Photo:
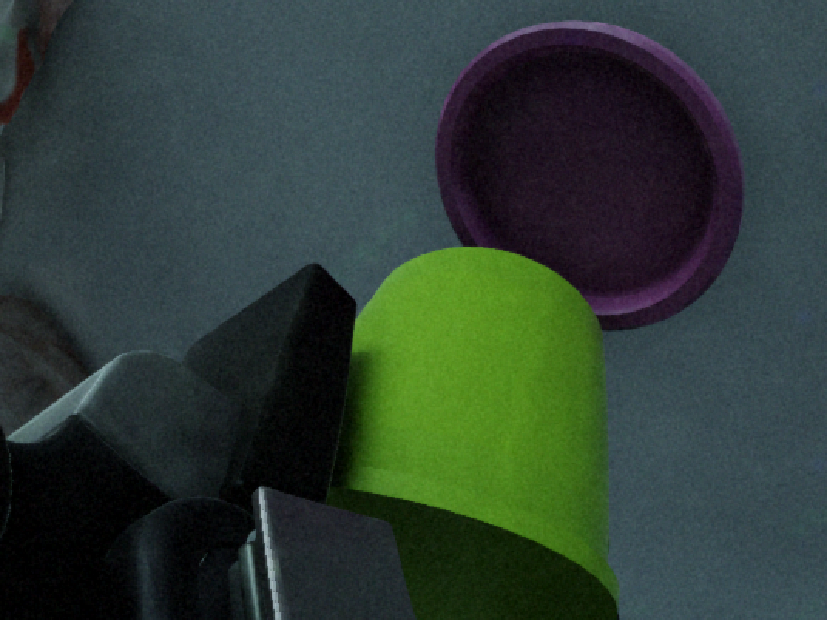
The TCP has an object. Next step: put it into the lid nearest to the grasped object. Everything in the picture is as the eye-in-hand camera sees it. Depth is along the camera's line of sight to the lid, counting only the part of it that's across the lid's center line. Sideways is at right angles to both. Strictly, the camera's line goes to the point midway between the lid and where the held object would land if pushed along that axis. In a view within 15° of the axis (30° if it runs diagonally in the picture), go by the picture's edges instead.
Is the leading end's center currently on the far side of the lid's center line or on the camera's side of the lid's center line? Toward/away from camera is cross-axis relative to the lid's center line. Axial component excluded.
far side
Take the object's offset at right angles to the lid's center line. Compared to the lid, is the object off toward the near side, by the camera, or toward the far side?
Toward the far side, 25.7 mm.
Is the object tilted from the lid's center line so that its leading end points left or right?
left
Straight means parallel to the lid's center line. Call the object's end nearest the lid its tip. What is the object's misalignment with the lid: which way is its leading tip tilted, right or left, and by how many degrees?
Left, 21 degrees
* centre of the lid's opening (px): [576, 185]
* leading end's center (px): [487, 334]
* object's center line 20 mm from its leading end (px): [465, 431]
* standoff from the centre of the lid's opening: 8.0 mm
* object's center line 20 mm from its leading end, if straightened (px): [424, 399]
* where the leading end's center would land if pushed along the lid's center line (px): [507, 313]
